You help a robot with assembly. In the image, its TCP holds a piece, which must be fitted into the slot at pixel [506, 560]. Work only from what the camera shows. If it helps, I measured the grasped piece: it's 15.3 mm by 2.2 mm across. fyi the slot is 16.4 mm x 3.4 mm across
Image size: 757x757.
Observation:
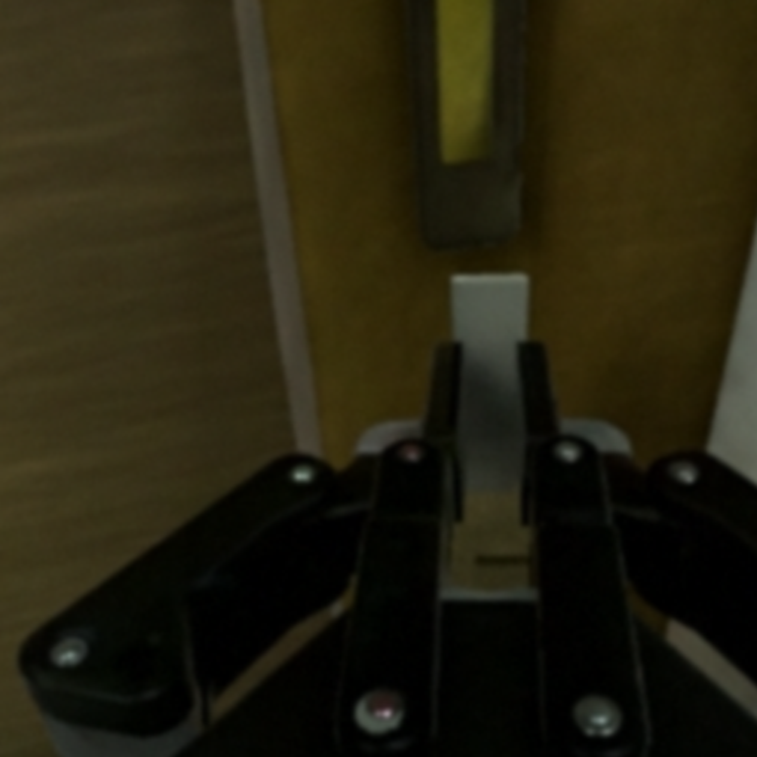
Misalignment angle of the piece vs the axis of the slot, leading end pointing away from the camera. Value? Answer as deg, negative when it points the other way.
-3
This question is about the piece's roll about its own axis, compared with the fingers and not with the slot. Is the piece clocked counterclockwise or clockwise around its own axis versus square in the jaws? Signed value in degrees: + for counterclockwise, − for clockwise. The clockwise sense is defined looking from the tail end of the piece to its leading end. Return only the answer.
0
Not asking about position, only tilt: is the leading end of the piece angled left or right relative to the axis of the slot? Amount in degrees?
0 degrees
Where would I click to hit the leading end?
(490, 490)
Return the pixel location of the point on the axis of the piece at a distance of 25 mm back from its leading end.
(490, 403)
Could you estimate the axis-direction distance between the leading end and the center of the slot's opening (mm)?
22
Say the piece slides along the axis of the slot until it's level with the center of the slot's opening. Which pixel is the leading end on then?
(490, 553)
